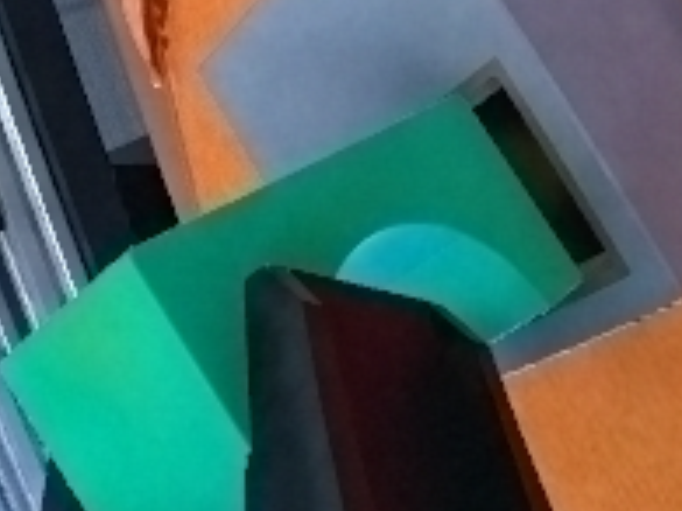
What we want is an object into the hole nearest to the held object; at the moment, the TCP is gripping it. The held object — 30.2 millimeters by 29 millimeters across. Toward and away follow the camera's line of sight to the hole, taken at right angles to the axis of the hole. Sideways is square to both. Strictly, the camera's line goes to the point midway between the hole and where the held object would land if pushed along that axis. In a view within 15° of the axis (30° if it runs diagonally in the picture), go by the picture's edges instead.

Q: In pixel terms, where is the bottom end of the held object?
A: [445, 237]
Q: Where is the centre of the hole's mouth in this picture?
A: [488, 211]
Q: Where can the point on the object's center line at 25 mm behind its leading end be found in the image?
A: [336, 307]
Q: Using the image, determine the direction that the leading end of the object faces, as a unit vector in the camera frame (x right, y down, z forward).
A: [0.65, -0.23, 0.72]
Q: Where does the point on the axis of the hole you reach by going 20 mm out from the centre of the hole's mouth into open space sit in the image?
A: [390, 274]
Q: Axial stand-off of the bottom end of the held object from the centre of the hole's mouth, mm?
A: 8.8 mm
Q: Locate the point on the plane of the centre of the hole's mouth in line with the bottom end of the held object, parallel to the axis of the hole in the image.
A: [487, 210]
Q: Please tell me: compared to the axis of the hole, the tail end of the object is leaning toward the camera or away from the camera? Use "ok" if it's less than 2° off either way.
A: toward
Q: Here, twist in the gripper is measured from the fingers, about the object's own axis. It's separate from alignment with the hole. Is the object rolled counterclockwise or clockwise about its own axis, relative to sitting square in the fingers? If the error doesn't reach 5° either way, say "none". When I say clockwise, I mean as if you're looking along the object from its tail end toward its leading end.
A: none
